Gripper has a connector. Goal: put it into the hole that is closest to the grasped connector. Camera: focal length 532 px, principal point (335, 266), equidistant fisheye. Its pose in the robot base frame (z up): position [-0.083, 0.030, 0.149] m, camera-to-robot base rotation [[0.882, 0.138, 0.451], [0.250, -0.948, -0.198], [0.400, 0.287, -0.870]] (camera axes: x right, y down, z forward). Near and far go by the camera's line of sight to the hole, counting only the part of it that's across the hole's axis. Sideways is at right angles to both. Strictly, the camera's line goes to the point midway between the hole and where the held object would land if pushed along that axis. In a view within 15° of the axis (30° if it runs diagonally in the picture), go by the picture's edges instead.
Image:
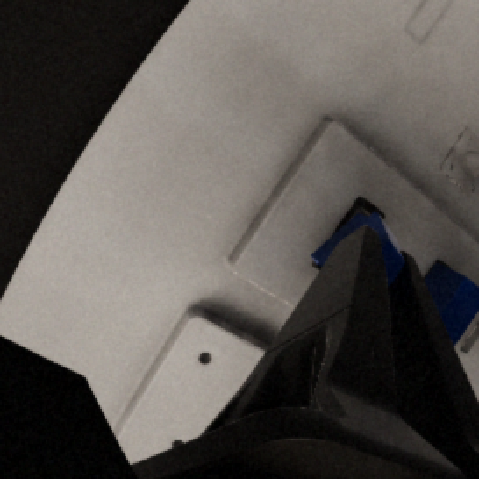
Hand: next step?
Roll the connector 16.0° counterclockwise, as seen from its back end. Move the connector 2.0 mm up in the image and 3.6 mm away from the camera. Then guide it straight in.

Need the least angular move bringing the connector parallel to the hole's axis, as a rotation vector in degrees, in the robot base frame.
[1, 0, 0]

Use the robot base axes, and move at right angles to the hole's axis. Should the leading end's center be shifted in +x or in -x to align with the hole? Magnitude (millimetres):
4.0 mm +x

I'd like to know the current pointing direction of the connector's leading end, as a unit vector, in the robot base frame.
[0.00, -0.02, -1.00]

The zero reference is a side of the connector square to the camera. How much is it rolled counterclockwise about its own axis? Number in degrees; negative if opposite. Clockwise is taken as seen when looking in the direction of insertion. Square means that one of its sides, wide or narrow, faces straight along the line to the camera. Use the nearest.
-21.1
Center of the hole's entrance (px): (350, 239)
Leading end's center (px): (340, 242)
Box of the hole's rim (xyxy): [321, 204, 377, 273]
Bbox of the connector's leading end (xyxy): [310, 212, 370, 272]
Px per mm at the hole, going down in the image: 3.5
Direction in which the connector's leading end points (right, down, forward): [-0.40, -0.27, 0.87]
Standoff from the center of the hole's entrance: 2.7 mm
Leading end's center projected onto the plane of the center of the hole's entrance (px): (337, 240)
